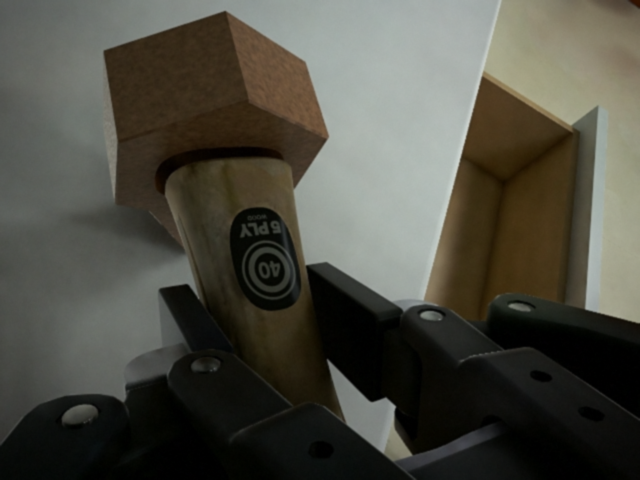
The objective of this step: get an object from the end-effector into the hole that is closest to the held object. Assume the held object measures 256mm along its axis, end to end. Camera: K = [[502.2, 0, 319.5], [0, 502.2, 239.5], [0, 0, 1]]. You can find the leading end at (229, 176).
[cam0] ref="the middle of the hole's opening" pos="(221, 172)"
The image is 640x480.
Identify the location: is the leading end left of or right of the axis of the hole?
Right
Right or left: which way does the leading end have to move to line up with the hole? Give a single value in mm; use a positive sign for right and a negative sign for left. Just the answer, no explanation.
-2
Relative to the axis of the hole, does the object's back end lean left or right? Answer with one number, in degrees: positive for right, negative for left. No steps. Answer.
-1
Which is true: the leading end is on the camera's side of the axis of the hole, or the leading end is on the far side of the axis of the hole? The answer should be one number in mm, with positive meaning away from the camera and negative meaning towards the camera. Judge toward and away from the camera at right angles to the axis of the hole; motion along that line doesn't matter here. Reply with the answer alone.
-3
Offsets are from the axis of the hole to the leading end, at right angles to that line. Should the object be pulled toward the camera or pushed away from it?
pushed
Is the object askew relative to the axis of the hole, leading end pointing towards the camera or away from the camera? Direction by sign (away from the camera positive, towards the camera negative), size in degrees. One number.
-1
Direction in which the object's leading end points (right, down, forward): [-0.25, -0.92, 0.30]
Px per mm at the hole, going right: 3.6
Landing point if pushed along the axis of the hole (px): (226, 166)
